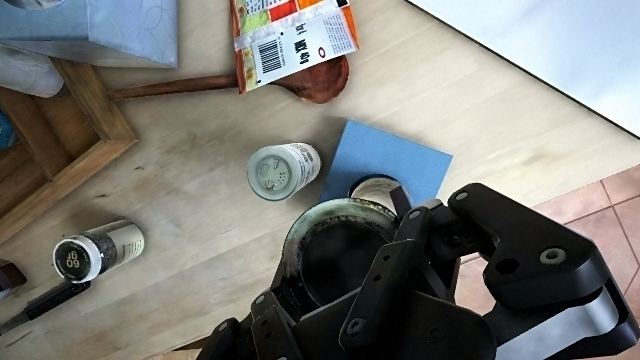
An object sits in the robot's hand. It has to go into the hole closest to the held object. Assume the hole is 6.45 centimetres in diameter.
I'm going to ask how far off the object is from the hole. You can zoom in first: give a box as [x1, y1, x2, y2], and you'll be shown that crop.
[250, 130, 480, 360]
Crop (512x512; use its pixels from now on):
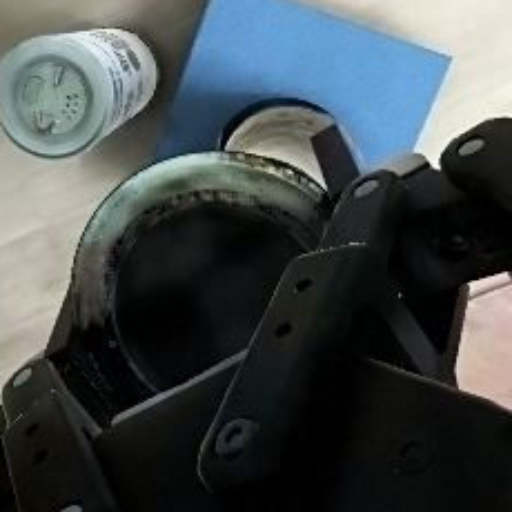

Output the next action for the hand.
Tilt the object's rear end 4° to the right and 4° toward the bottom of the picture, pivoting on its leading end. Move the object 3.4 mm to the left and 1.5 mm toward the top of the picture. Then slide it straight in.

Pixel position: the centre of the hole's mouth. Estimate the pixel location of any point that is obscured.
(283, 166)

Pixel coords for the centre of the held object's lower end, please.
(291, 174)

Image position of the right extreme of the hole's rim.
(355, 168)

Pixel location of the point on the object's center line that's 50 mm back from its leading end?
(282, 193)

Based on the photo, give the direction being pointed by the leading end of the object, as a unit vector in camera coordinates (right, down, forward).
[0.24, -0.06, 0.97]

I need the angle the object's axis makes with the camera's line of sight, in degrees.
9°

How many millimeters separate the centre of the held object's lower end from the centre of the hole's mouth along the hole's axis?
Hard to tell when looking along the axis: about 5 to 41 mm. A look from the side would settle it.

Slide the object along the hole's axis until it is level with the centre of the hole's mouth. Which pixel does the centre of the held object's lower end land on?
(290, 169)

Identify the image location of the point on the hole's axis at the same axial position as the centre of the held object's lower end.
(283, 170)
